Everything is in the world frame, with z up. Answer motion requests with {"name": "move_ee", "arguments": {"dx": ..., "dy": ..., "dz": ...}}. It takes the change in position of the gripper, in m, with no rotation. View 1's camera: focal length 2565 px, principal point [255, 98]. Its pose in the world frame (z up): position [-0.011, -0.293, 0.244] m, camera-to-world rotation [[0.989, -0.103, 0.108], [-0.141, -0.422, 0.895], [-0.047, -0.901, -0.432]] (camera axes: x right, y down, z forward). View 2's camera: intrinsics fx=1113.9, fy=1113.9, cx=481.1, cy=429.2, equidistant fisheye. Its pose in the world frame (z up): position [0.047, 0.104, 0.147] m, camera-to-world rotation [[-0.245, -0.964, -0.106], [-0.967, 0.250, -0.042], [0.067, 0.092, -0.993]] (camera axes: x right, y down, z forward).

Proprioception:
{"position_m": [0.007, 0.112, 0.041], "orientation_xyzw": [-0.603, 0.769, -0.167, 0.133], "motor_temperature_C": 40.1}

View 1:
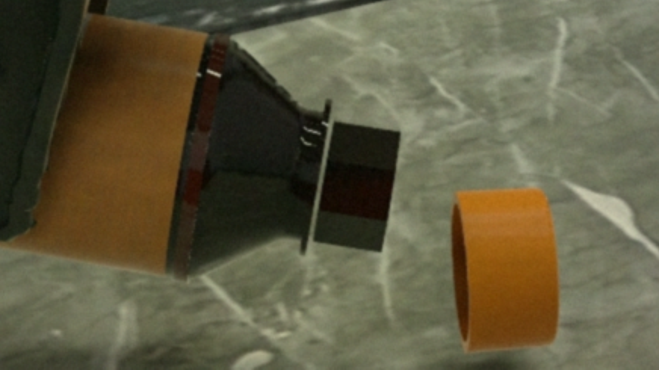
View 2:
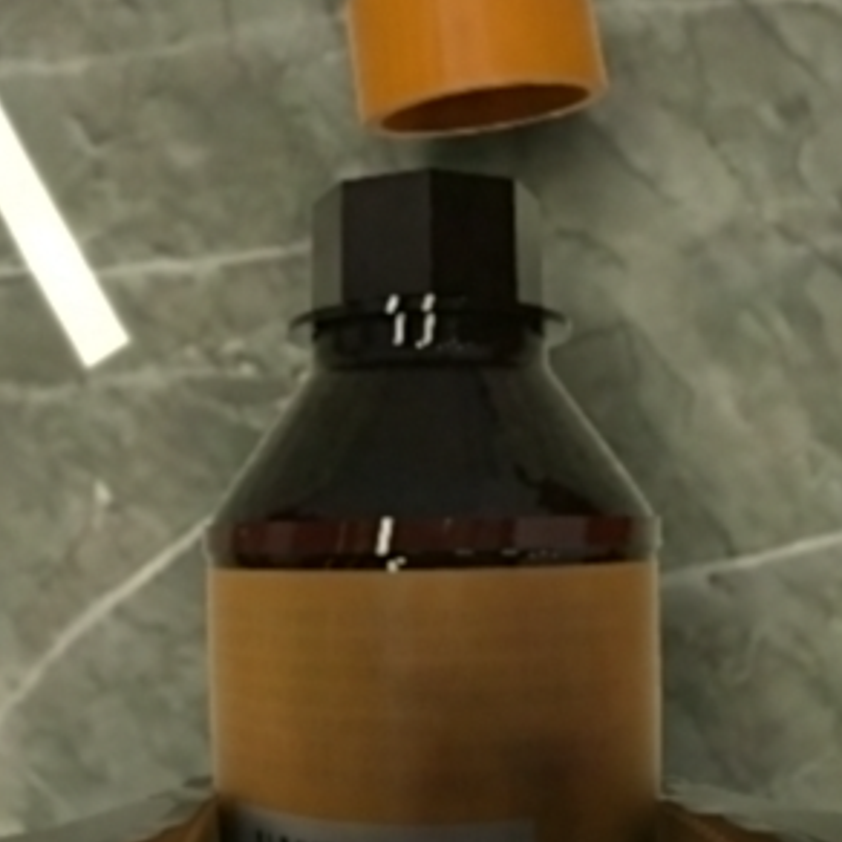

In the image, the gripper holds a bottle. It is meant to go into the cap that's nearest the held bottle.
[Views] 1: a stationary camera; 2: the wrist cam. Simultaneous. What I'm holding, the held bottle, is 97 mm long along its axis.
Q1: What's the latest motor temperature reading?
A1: 40.1 C
